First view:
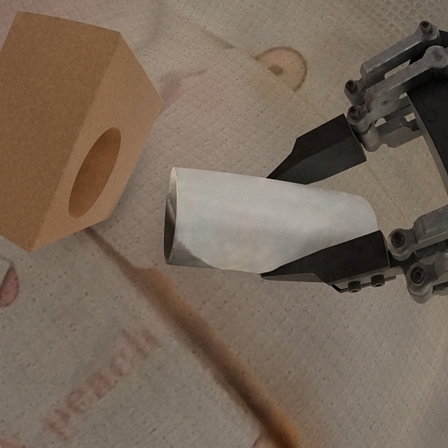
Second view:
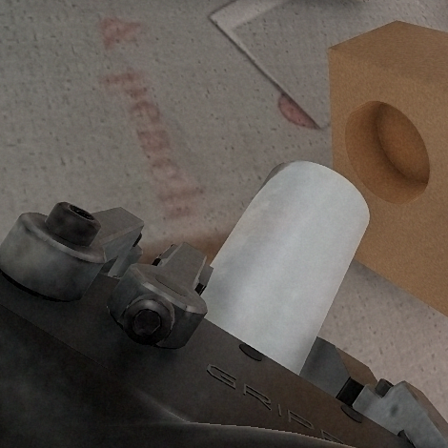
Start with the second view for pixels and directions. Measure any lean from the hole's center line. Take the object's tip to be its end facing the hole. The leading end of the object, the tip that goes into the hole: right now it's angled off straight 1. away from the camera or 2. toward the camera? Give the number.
1
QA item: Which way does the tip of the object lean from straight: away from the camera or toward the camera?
The tip leans 7.8° away from the camera.
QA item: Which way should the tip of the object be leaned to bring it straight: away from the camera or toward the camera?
The tip should be leaned 7.8° toward the camera.
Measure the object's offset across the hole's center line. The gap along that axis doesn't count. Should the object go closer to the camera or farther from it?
Closer
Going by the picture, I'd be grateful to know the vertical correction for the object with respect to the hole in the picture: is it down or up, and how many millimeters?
Up, 2.4 mm
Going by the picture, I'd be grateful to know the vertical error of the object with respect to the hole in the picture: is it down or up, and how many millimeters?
Down, 2.4 mm
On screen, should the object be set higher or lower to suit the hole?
higher
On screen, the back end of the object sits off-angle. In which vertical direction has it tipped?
Down
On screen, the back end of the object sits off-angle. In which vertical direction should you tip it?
Up
